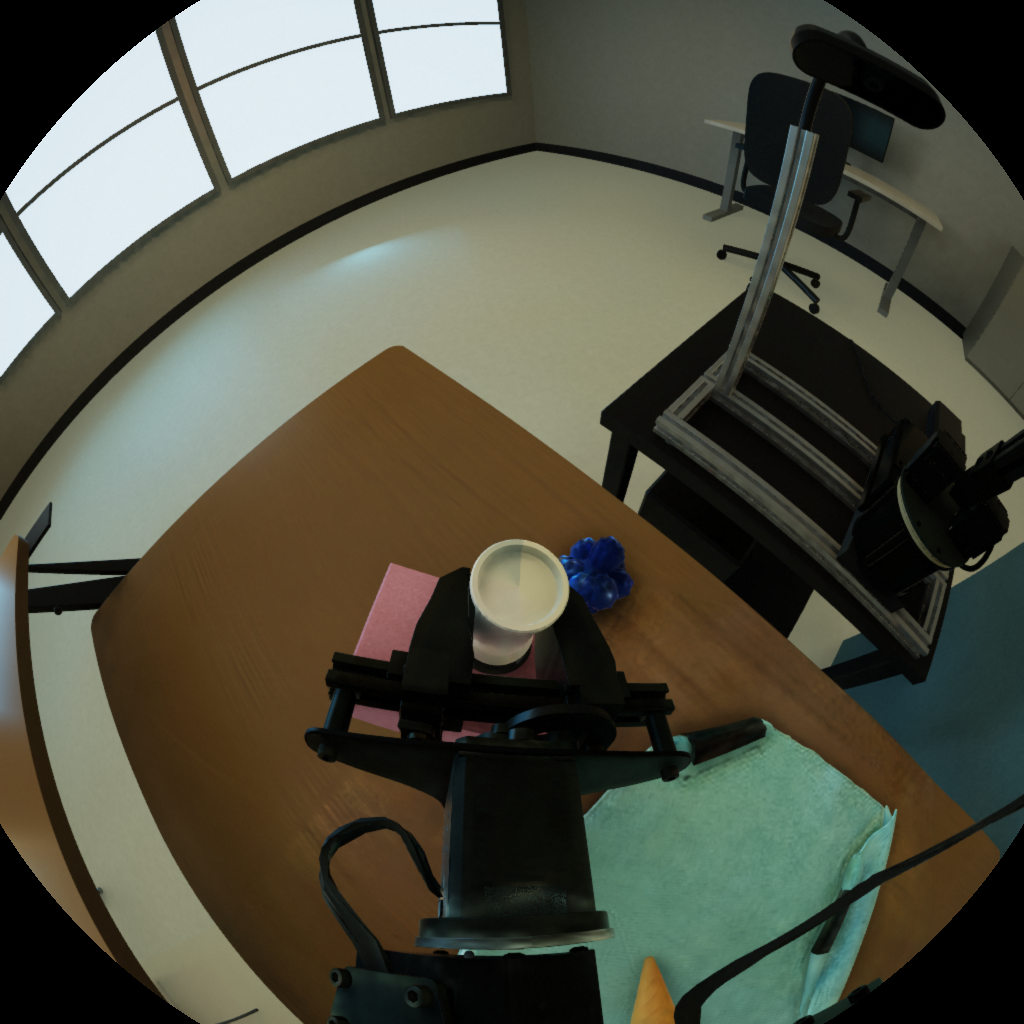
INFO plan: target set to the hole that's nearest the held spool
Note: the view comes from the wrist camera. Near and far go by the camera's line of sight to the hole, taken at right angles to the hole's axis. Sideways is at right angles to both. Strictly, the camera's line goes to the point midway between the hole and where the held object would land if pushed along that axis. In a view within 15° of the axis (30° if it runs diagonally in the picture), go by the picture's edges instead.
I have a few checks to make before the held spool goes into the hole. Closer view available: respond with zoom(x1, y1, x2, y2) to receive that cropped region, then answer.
zoom(380, 520, 590, 730)
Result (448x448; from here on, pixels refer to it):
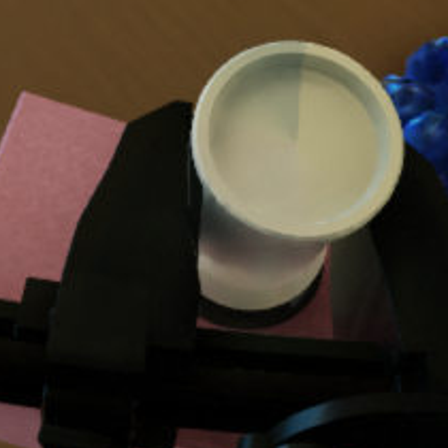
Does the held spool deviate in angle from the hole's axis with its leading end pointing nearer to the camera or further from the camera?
Further
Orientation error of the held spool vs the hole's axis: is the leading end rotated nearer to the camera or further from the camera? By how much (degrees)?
Further, 15 deg
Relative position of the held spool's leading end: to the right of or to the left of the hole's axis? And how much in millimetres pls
0 mm
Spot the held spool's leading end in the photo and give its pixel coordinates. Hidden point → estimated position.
[248, 233]
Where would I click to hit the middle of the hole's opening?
[238, 248]
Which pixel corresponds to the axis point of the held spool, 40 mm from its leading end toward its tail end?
[288, 159]
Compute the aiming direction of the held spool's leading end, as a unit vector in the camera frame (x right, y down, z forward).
[-0.18, 0.52, 0.84]
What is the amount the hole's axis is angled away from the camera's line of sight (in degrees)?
31 deg
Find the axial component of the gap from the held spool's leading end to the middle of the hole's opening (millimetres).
6 mm
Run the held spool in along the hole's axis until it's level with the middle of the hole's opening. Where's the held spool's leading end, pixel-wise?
[241, 247]
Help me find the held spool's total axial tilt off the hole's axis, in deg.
15 deg
